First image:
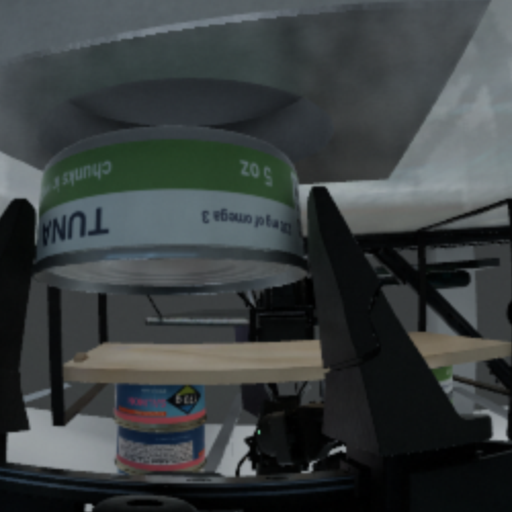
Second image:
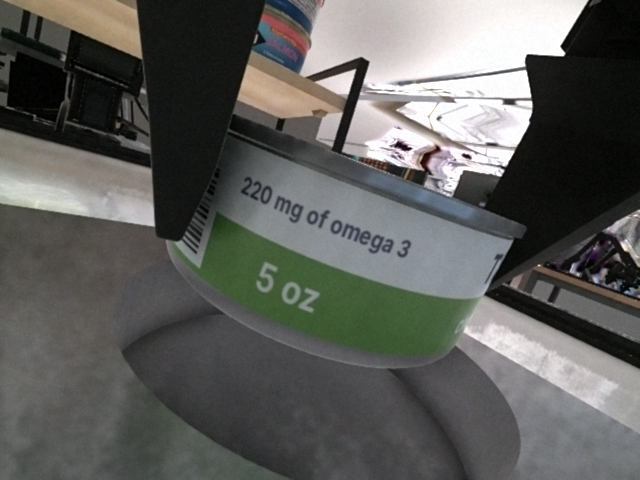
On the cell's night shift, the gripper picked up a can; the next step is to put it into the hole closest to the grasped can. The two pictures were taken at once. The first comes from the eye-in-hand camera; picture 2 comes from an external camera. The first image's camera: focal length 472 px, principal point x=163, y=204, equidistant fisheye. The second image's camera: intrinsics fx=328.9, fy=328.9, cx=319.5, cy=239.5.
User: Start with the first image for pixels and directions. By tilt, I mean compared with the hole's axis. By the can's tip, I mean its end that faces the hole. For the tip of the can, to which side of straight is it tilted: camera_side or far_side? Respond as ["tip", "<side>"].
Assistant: ["tip", "far_side"]

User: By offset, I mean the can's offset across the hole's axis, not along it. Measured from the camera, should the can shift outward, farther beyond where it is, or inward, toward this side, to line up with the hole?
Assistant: Inward

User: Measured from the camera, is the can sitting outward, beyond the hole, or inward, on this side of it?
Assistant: Outward

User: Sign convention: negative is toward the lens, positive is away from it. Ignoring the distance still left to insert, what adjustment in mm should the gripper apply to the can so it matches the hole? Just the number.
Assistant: -21.0

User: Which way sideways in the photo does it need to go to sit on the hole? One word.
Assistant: right

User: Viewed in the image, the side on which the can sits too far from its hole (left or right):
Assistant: Left
